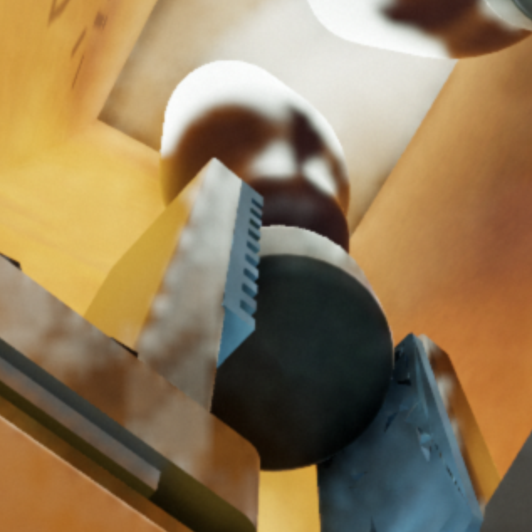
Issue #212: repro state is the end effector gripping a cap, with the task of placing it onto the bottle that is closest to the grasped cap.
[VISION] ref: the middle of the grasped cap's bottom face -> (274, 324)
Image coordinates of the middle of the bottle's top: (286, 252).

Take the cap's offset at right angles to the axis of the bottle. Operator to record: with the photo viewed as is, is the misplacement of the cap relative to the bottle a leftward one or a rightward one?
Leftward

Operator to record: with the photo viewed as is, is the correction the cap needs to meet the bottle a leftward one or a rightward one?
Rightward

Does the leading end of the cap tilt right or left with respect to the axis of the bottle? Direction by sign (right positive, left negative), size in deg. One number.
+3

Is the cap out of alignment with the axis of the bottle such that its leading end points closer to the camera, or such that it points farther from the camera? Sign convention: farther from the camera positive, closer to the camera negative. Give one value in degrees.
0

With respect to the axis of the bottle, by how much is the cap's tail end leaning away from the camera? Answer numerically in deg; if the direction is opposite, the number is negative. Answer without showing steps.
0

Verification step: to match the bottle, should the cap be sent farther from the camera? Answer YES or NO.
NO

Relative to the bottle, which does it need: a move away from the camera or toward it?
toward

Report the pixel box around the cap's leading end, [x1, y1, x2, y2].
[168, 224, 376, 419]

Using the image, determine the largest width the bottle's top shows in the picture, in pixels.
115 px

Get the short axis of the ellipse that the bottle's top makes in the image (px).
108 px

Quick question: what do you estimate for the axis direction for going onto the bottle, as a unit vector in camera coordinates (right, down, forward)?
[-0.18, -0.18, 0.97]

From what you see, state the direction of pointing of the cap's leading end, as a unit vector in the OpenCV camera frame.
[-0.13, -0.20, 0.97]

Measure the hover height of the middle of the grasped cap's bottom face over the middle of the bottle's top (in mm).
27 mm

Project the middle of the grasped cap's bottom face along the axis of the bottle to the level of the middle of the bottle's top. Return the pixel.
(257, 268)
